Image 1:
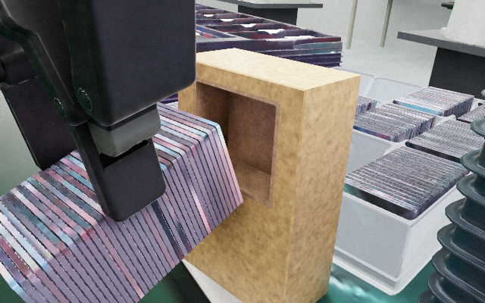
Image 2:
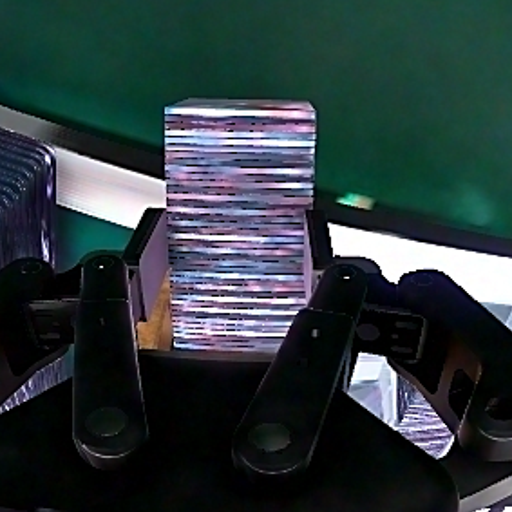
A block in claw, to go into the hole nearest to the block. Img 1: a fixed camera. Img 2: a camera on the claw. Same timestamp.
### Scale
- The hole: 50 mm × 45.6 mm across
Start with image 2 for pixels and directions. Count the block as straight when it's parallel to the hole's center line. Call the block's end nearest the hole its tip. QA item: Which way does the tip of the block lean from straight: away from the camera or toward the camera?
The tip leans 21° toward the camera.
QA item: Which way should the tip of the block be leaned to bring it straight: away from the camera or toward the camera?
The tip should be leaned 21° away from the camera.
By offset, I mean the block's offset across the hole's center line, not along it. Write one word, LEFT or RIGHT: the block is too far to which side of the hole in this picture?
RIGHT
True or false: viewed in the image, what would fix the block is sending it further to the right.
False
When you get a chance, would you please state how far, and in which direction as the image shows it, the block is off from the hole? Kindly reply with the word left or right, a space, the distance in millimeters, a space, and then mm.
right 11.5 mm
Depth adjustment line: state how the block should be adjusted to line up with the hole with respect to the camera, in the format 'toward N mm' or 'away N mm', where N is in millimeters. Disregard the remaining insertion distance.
toward 3.1 mm
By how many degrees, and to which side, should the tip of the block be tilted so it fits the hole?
2° to the right
